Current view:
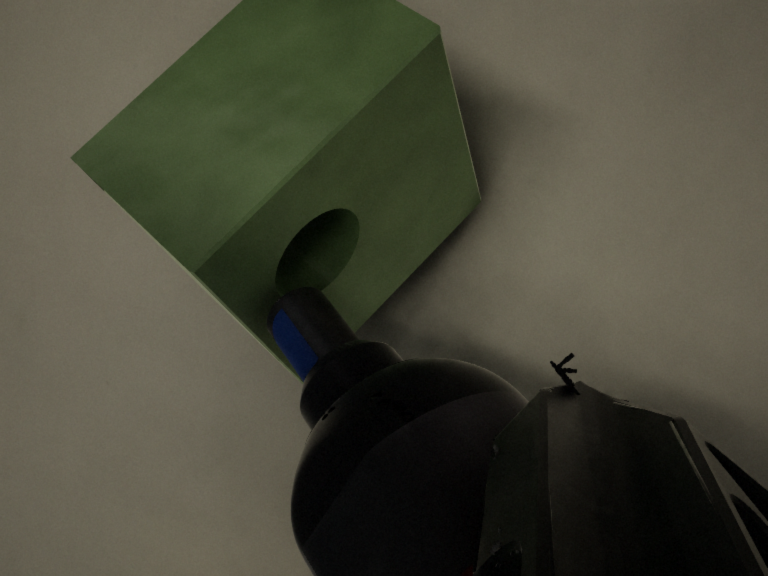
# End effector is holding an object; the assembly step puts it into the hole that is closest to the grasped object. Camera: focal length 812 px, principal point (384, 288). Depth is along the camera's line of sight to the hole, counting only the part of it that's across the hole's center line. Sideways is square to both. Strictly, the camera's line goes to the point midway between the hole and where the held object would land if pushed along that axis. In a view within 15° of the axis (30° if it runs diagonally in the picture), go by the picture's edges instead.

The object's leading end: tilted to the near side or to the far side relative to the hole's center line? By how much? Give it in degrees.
far side, 8.2°

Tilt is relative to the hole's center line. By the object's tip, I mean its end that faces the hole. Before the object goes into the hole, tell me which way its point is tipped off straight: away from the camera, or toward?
Away

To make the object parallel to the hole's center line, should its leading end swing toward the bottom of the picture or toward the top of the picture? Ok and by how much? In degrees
down, 8.6°

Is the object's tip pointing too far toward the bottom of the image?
No
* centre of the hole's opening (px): (318, 255)
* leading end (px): (295, 310)
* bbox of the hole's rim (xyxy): [275, 208, 359, 301]
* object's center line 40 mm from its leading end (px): (442, 509)
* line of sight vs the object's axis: 52.3°
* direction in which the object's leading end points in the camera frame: [-0.54, -0.62, 0.57]
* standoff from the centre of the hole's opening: 3.1 mm
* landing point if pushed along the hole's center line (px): (282, 299)
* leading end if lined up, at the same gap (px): (331, 266)
